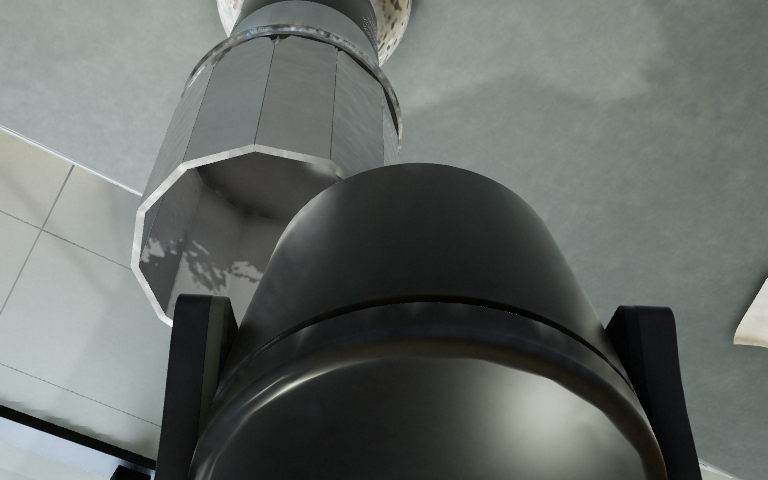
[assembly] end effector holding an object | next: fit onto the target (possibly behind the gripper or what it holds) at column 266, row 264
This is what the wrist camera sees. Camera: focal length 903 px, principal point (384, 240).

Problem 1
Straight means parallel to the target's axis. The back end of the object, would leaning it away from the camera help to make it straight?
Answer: Yes
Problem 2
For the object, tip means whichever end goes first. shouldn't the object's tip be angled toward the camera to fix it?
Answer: yes
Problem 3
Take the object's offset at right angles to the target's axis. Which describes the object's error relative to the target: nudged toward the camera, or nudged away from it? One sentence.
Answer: It's nudged toward the camera.
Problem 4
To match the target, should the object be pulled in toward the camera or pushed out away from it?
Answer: Pushed out
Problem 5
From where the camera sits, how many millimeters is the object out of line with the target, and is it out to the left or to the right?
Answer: 26 mm, to the right
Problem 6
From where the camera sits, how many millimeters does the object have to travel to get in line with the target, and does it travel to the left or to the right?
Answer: 26 mm, to the left
